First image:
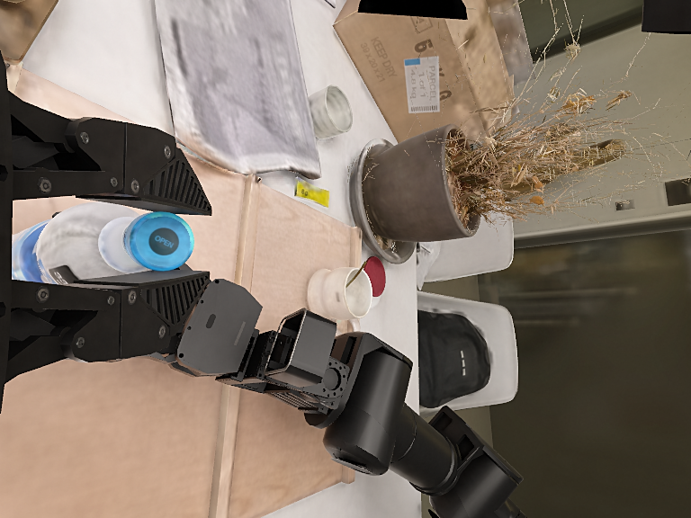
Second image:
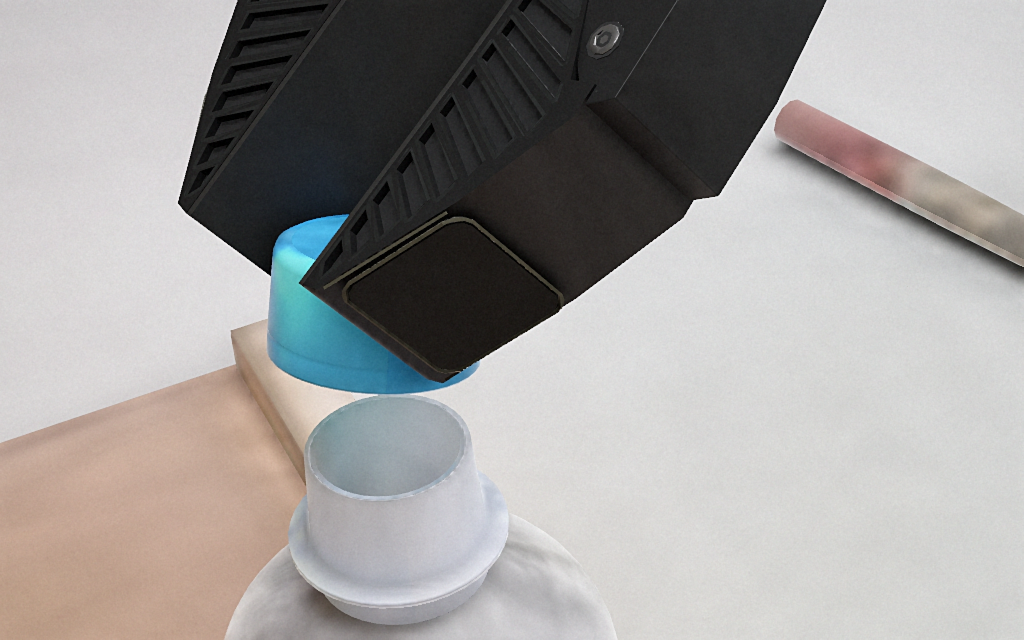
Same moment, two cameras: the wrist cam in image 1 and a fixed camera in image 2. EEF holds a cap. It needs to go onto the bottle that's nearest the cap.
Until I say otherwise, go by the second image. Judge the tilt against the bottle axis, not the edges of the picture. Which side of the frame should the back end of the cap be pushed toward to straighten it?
Left
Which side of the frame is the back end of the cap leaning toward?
Right
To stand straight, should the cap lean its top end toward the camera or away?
toward
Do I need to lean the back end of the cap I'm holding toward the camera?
Yes.
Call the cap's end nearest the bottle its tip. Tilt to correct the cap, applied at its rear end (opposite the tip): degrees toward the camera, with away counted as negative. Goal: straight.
17°
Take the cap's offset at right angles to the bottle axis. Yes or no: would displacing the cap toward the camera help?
Yes
